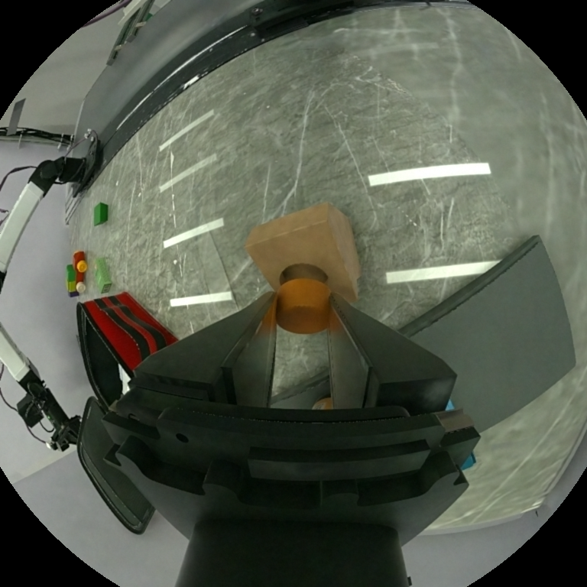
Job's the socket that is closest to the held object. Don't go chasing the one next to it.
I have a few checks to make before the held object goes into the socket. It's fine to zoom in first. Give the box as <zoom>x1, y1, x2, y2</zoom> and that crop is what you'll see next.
<zoom>250, 230, 360, 340</zoom>
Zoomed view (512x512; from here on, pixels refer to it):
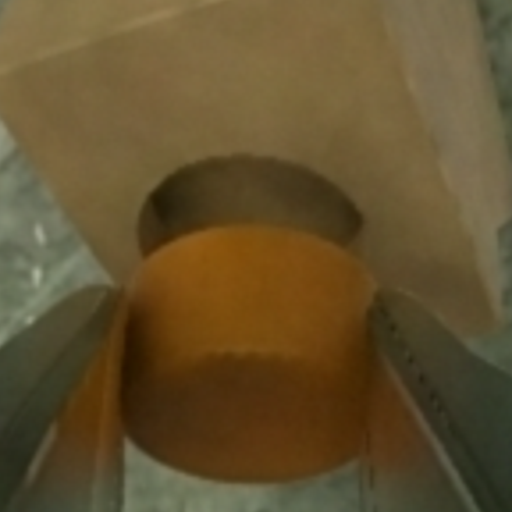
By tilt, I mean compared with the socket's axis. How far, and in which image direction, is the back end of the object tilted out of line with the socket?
5° to the right
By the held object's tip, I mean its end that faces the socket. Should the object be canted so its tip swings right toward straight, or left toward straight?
Right
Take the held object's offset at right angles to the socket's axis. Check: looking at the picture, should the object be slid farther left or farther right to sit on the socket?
Farther left
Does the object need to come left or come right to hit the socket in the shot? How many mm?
Left, 1 mm
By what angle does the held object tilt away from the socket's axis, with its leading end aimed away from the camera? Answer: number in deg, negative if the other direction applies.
-5
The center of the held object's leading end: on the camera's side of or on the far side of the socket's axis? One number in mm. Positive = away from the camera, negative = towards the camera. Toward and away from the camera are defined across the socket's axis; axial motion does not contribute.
-6
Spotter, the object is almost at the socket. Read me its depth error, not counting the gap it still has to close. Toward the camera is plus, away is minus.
+6 mm
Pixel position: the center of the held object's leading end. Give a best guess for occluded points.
[253, 308]
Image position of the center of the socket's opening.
[251, 244]
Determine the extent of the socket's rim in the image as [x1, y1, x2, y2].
[137, 154, 368, 322]
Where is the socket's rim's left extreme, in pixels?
[136, 229]
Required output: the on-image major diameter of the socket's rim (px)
233
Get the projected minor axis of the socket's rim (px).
165
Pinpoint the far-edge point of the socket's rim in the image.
[241, 320]
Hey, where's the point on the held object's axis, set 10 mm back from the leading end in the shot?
[251, 384]
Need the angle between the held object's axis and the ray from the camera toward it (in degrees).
54
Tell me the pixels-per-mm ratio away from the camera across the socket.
5.7
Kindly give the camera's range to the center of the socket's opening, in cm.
13.7 cm
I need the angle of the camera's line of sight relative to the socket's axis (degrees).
45
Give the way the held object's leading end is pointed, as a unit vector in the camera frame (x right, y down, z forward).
[0.05, -0.80, 0.60]
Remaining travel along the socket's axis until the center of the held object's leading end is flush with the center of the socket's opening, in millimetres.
16 mm
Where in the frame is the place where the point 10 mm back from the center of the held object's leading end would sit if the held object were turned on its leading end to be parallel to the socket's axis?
[244, 378]
